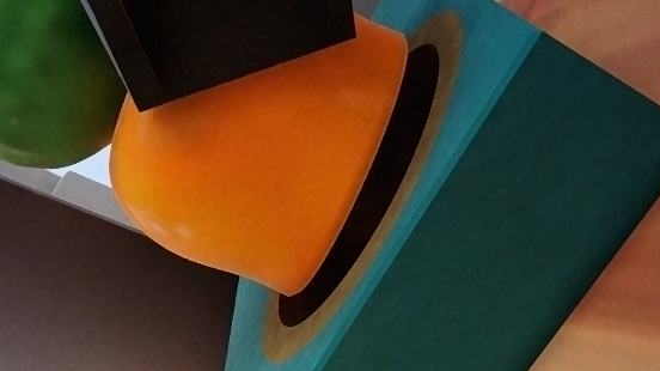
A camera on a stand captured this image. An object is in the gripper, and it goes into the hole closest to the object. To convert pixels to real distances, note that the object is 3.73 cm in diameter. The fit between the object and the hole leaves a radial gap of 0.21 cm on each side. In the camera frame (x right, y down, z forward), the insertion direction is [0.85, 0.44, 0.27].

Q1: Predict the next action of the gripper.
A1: Tilt the object's tail end 4 degrees toward the top of the picture and 5 degrees toward the viewer, pivoting on its leading end. Shift the object 1.5 mm toward the bottom of the picture and 1.8 mm away from the viewer. Then guide it straight in.
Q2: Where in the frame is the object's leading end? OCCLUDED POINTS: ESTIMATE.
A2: [347, 167]
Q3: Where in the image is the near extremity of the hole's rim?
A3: [390, 204]
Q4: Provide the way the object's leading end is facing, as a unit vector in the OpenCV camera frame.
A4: [0.90, 0.39, 0.20]
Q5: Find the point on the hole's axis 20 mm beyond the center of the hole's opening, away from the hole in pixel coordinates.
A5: [216, 110]
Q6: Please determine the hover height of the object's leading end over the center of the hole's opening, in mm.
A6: 2.0
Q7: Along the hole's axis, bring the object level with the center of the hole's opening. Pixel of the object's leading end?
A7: [360, 174]
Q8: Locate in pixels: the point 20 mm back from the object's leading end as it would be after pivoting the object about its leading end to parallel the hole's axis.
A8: [207, 92]
